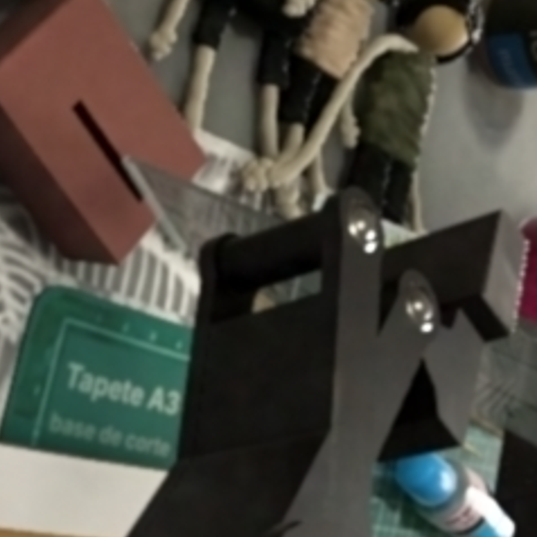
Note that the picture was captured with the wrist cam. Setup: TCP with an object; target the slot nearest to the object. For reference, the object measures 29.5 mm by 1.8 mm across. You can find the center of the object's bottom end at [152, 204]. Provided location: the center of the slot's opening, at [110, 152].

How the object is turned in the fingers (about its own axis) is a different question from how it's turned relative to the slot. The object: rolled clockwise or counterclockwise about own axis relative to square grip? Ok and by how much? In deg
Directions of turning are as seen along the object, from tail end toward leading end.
clockwise, 7.7°
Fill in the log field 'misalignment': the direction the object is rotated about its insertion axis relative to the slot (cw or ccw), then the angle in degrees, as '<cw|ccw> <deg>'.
cw 6.0
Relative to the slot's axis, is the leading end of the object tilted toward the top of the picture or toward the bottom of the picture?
up
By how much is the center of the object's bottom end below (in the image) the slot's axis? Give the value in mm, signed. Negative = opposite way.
+13
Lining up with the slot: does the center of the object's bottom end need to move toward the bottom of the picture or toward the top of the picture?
up
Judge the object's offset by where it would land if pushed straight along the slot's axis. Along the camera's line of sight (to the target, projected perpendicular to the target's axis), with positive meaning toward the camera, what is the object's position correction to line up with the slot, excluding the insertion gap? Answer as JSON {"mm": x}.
{"mm": 11}
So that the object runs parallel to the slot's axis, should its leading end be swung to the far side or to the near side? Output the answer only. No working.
near side
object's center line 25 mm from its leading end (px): [186, 222]
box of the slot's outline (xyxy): [70, 98, 147, 203]
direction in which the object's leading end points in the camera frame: [-0.48, -0.11, 0.87]
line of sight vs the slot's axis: 35.5°
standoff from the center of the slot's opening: 3 mm
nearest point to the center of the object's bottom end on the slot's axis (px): [116, 152]
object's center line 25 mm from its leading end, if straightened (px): [217, 206]
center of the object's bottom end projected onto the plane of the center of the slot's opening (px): [145, 203]
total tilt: 20.7°
